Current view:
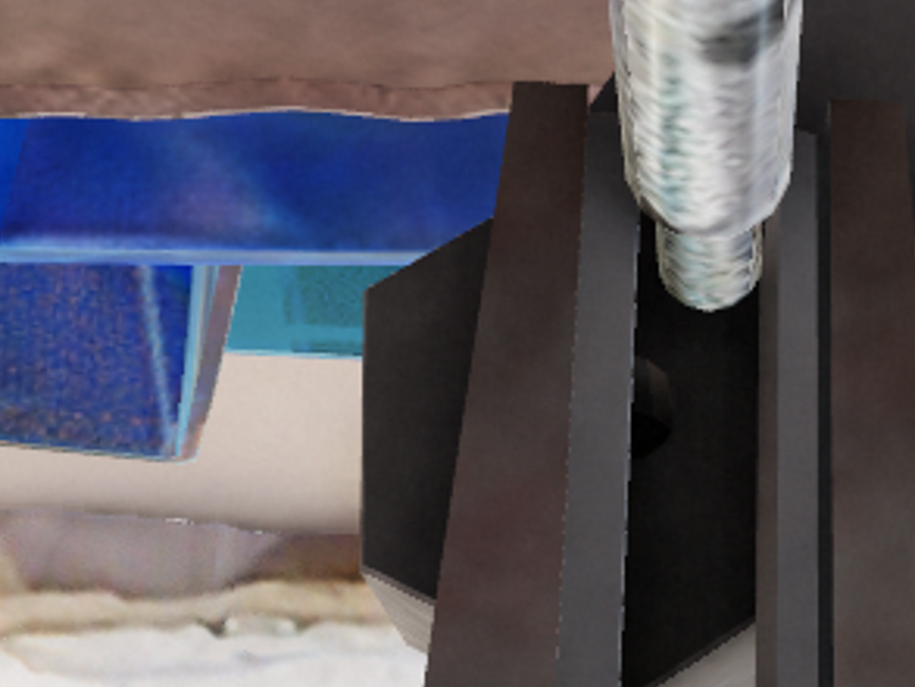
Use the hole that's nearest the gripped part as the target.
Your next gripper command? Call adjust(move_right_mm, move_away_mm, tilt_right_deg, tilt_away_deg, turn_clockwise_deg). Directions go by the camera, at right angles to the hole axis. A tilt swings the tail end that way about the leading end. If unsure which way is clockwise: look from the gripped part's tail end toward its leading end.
adjust(-6.3, -6.8, -1, 1, 0)
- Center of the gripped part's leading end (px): [710, 266]
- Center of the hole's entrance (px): [619, 407]
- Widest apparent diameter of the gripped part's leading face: 102 px
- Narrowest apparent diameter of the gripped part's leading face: 92 px
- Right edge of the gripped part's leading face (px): [761, 261]
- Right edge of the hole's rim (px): [678, 401]
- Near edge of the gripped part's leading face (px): [715, 313]
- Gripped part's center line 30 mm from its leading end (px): [706, 14]
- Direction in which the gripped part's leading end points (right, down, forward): [-0.06, 0.38, 0.92]
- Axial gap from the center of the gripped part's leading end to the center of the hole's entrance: 4.4 mm
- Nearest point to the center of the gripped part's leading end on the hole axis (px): [615, 382]
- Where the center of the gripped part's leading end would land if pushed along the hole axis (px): [711, 294]
